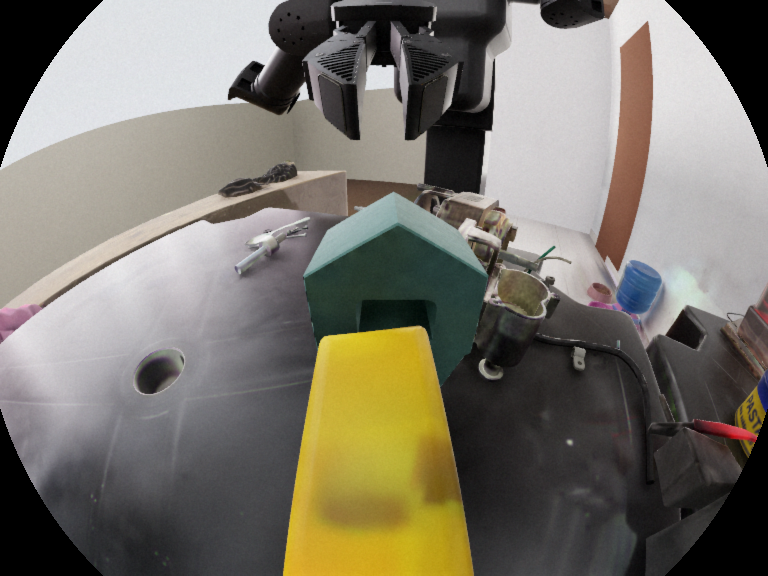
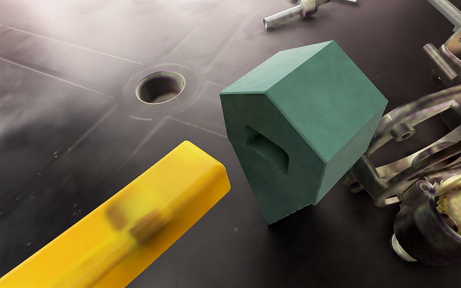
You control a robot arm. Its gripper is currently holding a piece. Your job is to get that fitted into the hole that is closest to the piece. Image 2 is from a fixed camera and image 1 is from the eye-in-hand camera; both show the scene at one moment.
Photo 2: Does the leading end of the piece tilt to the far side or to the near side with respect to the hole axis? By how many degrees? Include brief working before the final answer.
If it were straight, the piece would be seen about 74° from end-on
It's seen about 74° from end-on
Its back end leans 74 - 74 = 0°
Answer: 0 deg

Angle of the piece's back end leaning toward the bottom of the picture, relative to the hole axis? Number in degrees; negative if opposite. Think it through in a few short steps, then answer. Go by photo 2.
Leading end at x=210, y=161
50 mm back along its center line: x=73, y=268
If it were straight, that would be at x=75, y=269
The difference has a component of 1.1 px toward the top of the picture
At about 3.58 px/mm, that's 1.1 / 3.58 = 0.3 mm
Its back end leans asin(0.3 / 50) = 0° that way
Answer: 0

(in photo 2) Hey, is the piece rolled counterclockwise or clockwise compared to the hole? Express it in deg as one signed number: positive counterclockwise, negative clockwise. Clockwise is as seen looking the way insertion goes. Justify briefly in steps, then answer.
Across its leading end, its midline runs from x=193, y=147 to x=229, y=176
Matched to the hole, that would run from x=192, y=145 to x=230, y=178
So it's rolled about 6° counterclockwise
Answer: 6

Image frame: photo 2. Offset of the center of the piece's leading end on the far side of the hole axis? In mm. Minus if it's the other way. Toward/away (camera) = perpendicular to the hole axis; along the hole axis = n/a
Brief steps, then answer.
Photo 2: leading end at x=210, y=161, hole at x=265, y=148
Photo 1: leading end at x=376, y=349, hole at x=396, y=320
Let g be the gap along the axis, d the offset away from photo 2's camera, and s the offset downward in photo 2
s ≈ -9.4 mm
In photo 2 it looks 17.2 mm out along the axis: 0.9 g + 0.44 d + 0.02 s = 17.2
In photo 1 it looks -4.2 mm across the axis (right is positive): -0.56 d + 0.83 s = -4.2
Solving: g = 22.5 mm, d = -6.4 mm
Answer: -6.4
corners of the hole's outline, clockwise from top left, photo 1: x=354, y=299, x=438, y=299, x=432, y=339, x=357, y=339
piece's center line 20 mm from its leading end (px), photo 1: x=373, y=438
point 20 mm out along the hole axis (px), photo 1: x=398, y=373
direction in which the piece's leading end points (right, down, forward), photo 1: [0.00, -0.51, 0.86]
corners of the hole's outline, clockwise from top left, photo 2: x=243, y=121, x=289, y=153, x=287, y=175, x=246, y=145
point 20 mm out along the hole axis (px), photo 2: x=228, y=180
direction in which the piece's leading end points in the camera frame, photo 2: [0.73, -0.57, 0.37]
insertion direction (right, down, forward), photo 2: [0.73, -0.58, 0.36]
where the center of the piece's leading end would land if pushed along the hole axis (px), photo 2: x=255, y=125
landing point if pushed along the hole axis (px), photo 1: x=378, y=290
